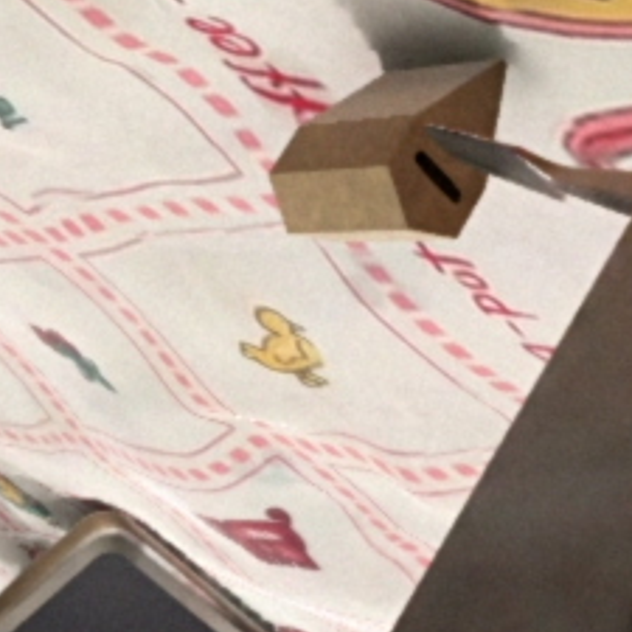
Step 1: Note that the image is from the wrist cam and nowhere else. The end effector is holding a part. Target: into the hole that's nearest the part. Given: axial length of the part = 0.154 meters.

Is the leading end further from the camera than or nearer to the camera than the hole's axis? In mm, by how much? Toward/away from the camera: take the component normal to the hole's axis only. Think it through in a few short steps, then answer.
Leading end at (436, 143), hole at (438, 177)
Gap along the axis ≈ 5.0 mm
Pushed straight in, it lands at (407, 145)
Its miss has a component of 28.1 px nearer to the camera
Scale that way ≈ 6.58 px/mm
Offset = 28.1 / 6.58 = 4.3 mm
Answer: Nearer, 4.3 mm
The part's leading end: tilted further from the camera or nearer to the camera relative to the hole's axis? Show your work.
If it were straight, the part would be seen about 42° from end-on
It's seen about 29° from end-on
Its rear end leans 42 - 29 = 13° nearer to the camera, so its leading end points further from the camera
Answer: Further
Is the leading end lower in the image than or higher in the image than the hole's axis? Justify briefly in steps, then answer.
Leading end at (436, 143), hole at (438, 177)
Gap along the axis ≈ 5.0 mm
Pushed straight in, it lands at (407, 145)
Its miss has a component of 33.6 px toward the top of the picture
Scale that way ≈ 8.74 px/mm
Offset = 33.6 / 8.74 = 3.8 mm
Answer: Higher
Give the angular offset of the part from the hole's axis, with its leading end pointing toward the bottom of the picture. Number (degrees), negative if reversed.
-8
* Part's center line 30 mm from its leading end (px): (584, 173)
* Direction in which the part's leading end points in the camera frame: [-0.43, -0.07, 0.90]
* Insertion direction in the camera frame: [-0.62, 0.08, 0.78]
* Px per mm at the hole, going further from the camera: 6.5
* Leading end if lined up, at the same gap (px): (467, 175)
